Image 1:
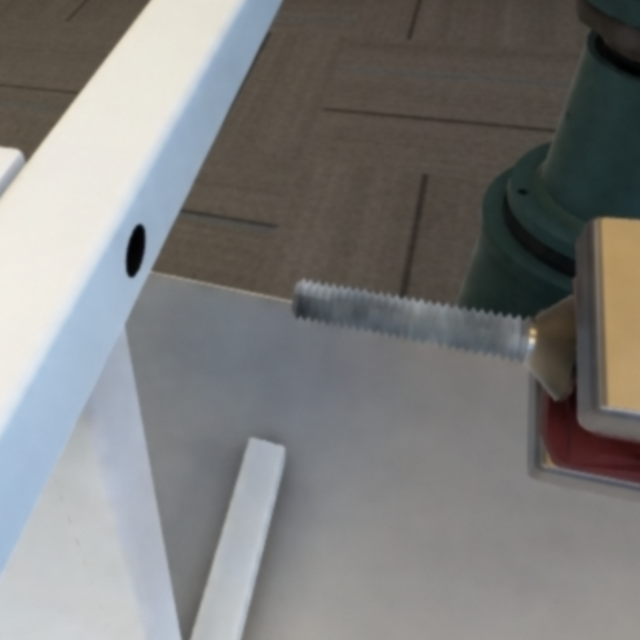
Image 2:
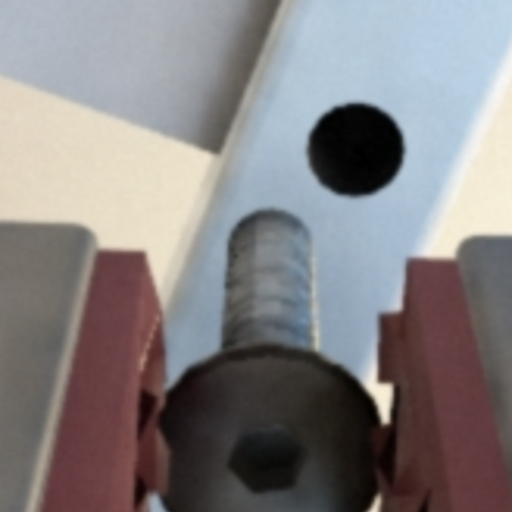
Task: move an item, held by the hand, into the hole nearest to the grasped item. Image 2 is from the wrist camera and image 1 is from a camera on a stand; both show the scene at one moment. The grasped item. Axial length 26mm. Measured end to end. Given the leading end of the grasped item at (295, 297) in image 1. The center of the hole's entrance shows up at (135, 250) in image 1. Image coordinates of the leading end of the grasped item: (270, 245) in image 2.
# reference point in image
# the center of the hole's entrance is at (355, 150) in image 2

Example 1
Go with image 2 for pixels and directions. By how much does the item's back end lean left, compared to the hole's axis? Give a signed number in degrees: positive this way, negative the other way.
-1
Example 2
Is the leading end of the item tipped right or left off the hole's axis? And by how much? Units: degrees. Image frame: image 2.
Left, 1°
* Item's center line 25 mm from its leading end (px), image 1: (562, 347)
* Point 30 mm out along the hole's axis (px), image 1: (423, 300)
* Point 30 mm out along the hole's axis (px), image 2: (368, 338)
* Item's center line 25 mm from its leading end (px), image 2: (267, 450)
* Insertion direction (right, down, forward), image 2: [0.02, -0.41, 0.91]
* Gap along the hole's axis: 18 mm
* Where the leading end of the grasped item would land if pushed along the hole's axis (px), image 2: (276, 148)
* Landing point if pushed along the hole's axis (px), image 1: (144, 270)
